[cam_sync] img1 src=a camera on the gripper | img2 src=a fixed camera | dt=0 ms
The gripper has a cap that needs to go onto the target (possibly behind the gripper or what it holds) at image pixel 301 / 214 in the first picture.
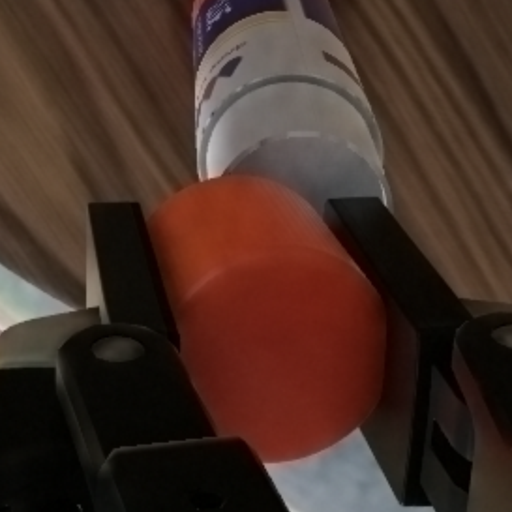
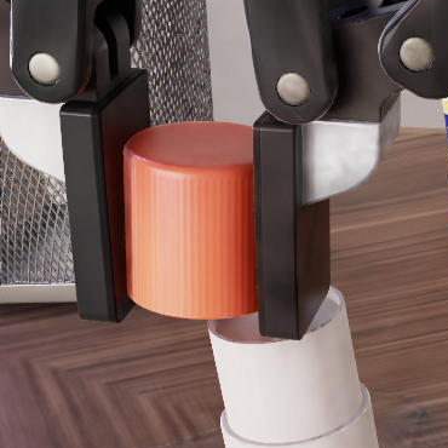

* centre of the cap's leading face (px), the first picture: [230, 273]
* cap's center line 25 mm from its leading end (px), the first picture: [277, 359]
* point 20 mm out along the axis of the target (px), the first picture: [315, 285]
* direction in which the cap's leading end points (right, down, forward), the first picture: [-0.05, -0.28, 0.96]
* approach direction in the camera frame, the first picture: [0.11, -0.36, 0.93]
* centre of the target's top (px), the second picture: [276, 311]
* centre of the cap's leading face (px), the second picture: [207, 287]
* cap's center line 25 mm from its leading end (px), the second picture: [206, 145]
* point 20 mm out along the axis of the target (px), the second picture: [255, 204]
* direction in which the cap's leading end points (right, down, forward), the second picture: [-0.05, 0.92, 0.39]
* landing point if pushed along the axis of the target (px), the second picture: [215, 327]
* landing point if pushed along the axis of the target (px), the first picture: [228, 247]
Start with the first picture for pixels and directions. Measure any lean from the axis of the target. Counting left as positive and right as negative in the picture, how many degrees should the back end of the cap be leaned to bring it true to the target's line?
10°
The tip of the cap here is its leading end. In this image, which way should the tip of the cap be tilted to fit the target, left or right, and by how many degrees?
Right, 10 degrees
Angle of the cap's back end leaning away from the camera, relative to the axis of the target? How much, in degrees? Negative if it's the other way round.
-3
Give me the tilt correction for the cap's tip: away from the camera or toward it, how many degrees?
Toward the camera, 3°
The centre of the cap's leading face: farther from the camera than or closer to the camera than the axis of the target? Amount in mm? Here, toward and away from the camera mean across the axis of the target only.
farther, 3.5 mm
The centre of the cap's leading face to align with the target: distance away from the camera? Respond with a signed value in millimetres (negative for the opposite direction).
-3.5
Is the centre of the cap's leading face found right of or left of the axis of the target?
left
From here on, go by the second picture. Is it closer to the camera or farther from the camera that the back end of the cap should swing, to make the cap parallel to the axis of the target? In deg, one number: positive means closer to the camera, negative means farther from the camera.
1
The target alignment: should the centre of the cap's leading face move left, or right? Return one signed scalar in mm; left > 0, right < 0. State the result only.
-10.5
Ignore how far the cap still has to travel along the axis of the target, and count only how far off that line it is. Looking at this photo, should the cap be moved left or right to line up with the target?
It should be moved right.
